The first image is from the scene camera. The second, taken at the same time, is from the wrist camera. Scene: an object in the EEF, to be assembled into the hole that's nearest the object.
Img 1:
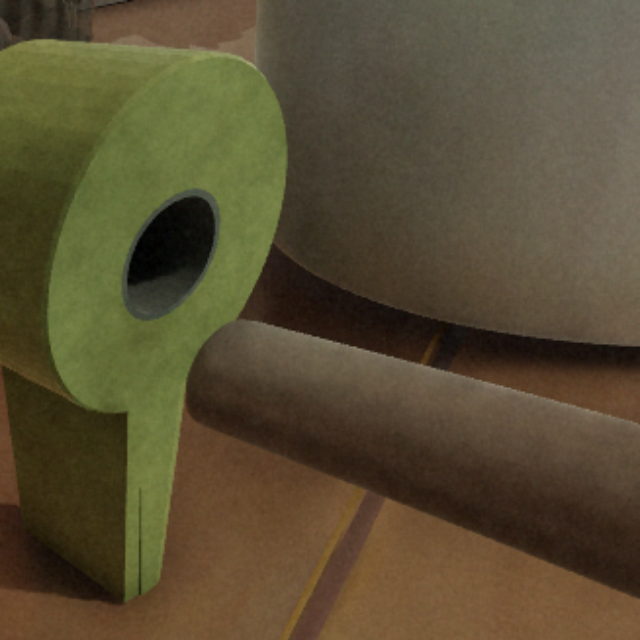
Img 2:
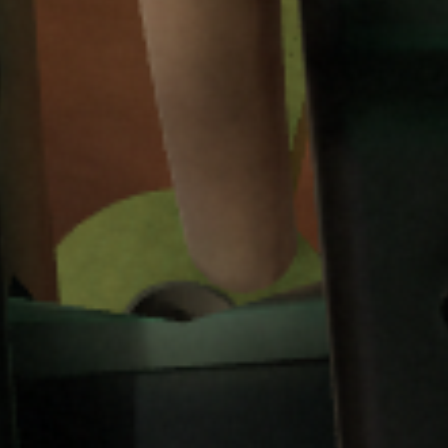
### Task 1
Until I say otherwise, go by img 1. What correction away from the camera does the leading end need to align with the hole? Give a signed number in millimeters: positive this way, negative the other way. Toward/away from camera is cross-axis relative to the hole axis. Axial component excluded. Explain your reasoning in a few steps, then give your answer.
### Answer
Img 1: leading end at (207, 367), hole at (171, 257)
Img 2: leading end at (244, 252), hole at (184, 336)
Let g be the gap along the axis, d the offset away from img 1's camera, and s the offset downward in img 1
s ≈ 9.3 mm
In img 1 it looks 8.3 mm out along the axis: 0.79 g + 0.61 d - 0.03 s = 8.3
In img 2 it looks 6.9 mm across the axis (right is positive): -0.62 d + 0.78 s = 6.9
Solving: g = 10.4 mm, d = 0.6 mm
Final answer: -0.6
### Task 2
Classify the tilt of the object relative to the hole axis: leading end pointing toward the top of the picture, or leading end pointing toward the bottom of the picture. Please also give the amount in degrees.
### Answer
Down, 3°
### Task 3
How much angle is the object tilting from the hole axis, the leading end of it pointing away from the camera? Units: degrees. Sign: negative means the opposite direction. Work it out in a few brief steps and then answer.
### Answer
If it were straight, the object would be seen about 58° from end-on
It's seen about 60° from end-on
Its back end leans 60 - 58 = 2° further from the camera, so its leading end points nearer to the camera
Final answer: -2
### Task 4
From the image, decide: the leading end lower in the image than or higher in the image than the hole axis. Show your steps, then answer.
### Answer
Leading end at (207, 367), hole at (171, 257)
Gap along the axis ≈ 10.4 mm
Pushed straight in, it lands at (138, 339)
Its miss has a component of 89.2 px toward the bottom of the picture
Scale that way ≈ 9.64 px/mm
Offset = 89.2 / 9.64 = 9.3 mm
Final answer: Lower
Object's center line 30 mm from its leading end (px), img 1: (504, 464)
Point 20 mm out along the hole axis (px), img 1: (330, 305)
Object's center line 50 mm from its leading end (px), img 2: (212, 67)
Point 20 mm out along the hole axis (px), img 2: (183, 275)
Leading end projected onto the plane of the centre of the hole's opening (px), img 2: (242, 284)
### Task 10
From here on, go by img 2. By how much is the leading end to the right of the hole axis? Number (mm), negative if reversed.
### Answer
6.7
